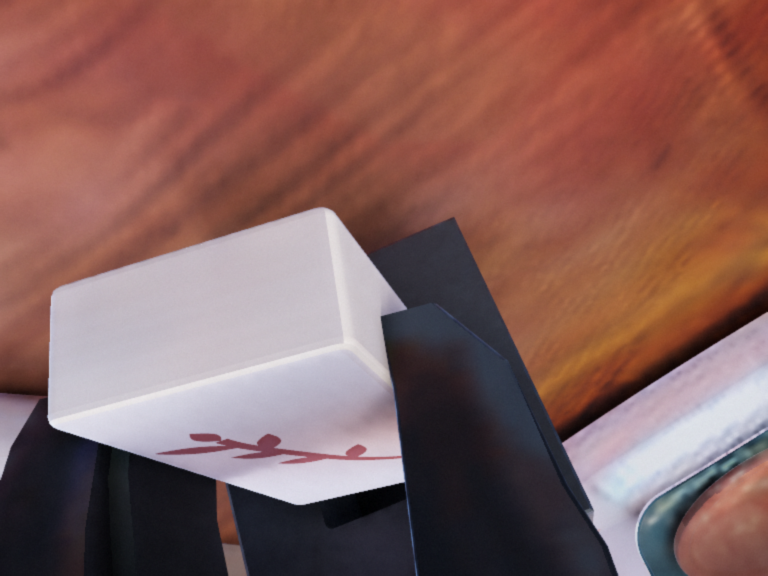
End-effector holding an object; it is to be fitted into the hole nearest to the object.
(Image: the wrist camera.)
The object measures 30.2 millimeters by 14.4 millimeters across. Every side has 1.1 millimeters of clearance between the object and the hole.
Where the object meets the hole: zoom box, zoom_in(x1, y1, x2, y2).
zoom_in(110, 116, 570, 576)
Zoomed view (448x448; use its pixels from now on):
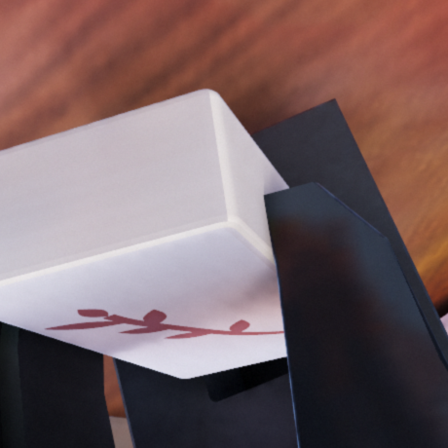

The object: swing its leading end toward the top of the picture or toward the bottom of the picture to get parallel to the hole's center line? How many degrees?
down, 4°

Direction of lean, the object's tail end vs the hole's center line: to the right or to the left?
left

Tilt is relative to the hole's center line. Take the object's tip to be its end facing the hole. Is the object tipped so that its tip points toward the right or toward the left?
Its tip points toward the right.

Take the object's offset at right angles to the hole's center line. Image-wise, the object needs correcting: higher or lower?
Higher

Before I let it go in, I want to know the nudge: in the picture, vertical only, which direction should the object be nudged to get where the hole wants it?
Up

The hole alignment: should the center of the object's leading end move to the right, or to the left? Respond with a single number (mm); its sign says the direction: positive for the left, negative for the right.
-1.4

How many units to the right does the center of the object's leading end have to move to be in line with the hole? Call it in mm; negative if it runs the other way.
1.4

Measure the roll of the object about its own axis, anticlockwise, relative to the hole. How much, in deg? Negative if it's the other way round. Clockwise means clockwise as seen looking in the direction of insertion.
-11

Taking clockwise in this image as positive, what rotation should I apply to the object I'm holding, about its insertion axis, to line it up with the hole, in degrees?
-11°

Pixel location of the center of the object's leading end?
(262, 317)

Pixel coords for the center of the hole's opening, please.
(282, 324)

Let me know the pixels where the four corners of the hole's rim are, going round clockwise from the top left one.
(185, 316), (350, 248), (387, 332), (211, 404)

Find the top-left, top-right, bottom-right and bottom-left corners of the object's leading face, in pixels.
(173, 296), (342, 254), (360, 341), (182, 381)

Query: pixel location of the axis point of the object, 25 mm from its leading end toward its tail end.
(207, 281)

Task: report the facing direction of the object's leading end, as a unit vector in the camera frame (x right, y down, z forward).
[0.29, 0.37, 0.88]

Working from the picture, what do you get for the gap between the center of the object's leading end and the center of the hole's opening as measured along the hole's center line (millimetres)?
9.8 mm

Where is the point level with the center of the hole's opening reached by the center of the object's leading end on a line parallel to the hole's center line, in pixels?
(274, 332)

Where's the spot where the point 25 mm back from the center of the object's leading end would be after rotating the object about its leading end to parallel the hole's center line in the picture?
(220, 268)
